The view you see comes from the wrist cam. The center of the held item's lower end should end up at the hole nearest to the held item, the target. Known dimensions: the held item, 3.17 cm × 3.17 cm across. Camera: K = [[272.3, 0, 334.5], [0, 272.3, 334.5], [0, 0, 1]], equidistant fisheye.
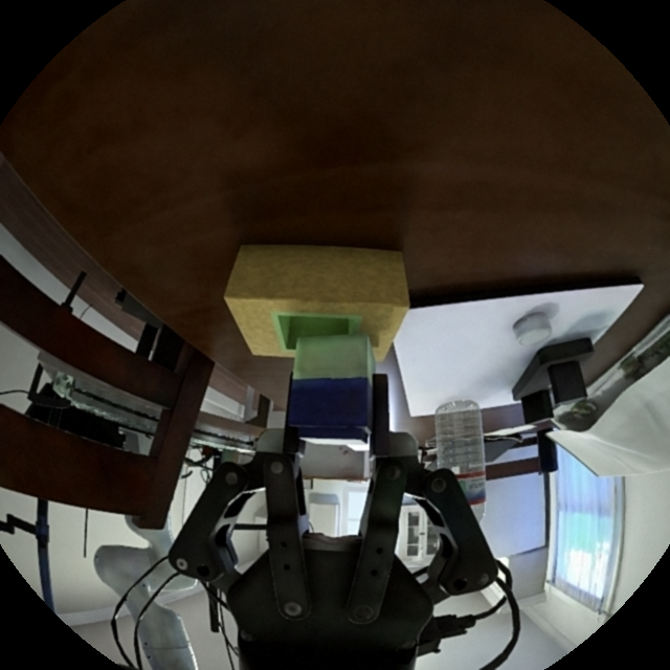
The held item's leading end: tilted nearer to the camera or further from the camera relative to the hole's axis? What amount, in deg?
nearer, 1°
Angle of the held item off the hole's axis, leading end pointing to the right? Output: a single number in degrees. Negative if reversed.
1
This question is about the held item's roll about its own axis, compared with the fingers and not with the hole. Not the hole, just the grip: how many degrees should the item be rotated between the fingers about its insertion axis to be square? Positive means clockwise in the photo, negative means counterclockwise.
12°
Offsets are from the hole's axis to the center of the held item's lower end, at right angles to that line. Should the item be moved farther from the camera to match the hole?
No
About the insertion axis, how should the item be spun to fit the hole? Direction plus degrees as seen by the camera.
CW 16°
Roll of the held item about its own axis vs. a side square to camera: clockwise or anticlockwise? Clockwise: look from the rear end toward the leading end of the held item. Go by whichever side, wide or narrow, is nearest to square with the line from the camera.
anticlockwise
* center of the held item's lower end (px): (339, 350)
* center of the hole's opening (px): (316, 335)
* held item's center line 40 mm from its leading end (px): (335, 433)
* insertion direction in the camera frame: [0.03, -0.88, 0.48]
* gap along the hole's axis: 5.0 mm
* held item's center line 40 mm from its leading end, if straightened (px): (336, 433)
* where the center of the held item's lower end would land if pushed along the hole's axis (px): (339, 341)
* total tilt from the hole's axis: 2°
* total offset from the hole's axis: 12.0 mm
